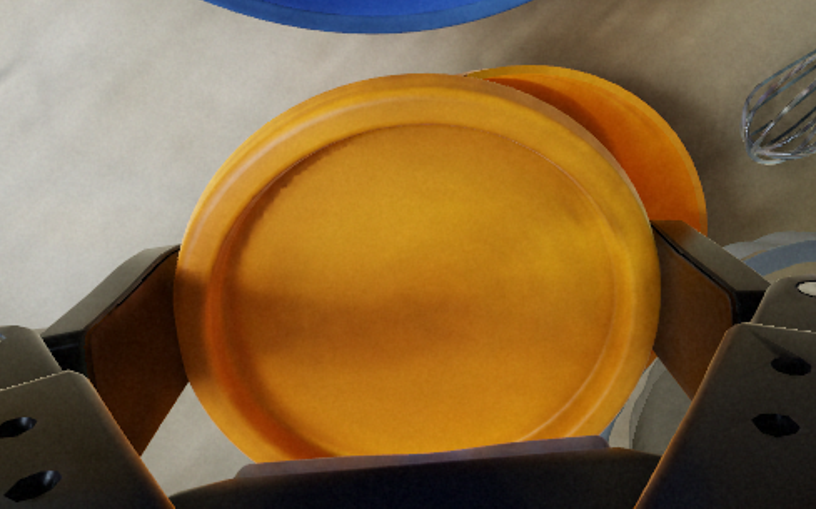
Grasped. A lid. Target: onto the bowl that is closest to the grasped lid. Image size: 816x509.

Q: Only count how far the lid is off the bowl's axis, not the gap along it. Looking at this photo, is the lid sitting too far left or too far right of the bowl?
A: It's sitting too far left.
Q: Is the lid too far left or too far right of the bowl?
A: left
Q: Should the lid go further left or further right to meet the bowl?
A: right
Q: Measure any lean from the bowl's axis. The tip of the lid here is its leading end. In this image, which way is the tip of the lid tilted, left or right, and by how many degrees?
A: Right, 5.9 degrees
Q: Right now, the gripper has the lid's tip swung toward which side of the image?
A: Right
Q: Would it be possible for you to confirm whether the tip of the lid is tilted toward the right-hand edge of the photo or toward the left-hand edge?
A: It is tilted toward the right-hand edge.
